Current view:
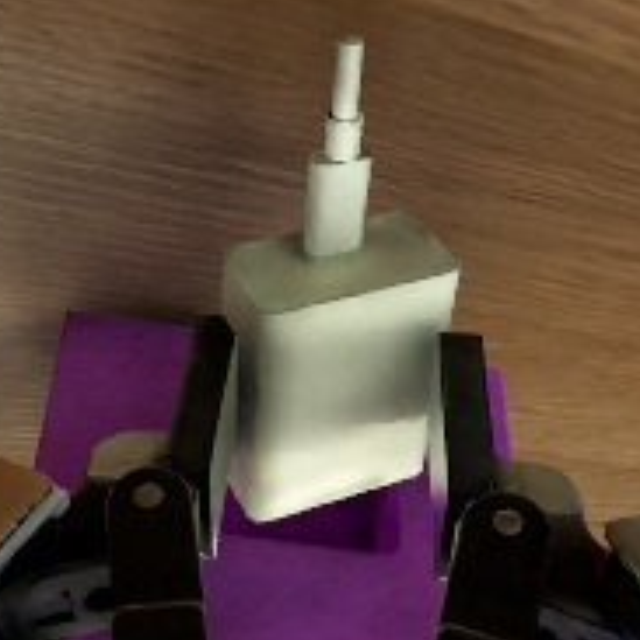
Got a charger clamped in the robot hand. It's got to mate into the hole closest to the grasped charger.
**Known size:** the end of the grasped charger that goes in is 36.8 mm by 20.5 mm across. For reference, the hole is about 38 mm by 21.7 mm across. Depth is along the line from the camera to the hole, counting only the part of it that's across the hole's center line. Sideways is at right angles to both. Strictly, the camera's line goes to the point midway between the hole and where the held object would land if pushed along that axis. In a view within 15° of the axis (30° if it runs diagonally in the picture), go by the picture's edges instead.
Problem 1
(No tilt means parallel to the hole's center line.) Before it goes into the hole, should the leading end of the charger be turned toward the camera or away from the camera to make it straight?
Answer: away
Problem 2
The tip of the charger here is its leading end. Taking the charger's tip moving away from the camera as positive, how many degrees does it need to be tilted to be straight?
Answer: 11°
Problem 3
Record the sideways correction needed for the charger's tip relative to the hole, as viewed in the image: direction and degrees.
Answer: Left, 11°
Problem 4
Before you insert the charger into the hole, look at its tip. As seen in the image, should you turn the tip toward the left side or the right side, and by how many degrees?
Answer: The left side, 11 degrees
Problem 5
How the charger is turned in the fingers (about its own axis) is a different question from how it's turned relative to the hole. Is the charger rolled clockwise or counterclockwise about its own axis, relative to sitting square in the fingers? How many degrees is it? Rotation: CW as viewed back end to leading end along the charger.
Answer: counterclockwise, 30°
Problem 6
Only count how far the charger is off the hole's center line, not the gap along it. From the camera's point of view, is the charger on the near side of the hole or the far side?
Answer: The near side.
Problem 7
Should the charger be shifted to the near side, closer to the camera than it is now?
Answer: No
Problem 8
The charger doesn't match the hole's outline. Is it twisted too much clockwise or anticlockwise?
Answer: anticlockwise
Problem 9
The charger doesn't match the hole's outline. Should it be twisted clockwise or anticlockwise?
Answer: clockwise
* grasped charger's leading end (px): (315, 496)
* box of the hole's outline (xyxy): [213, 439, 401, 557]
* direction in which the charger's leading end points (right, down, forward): [-0.02, 0.80, 0.61]
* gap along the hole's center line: 7 mm
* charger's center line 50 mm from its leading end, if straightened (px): (377, 346)
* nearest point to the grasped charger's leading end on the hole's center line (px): (315, 480)
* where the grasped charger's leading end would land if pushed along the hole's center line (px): (308, 512)
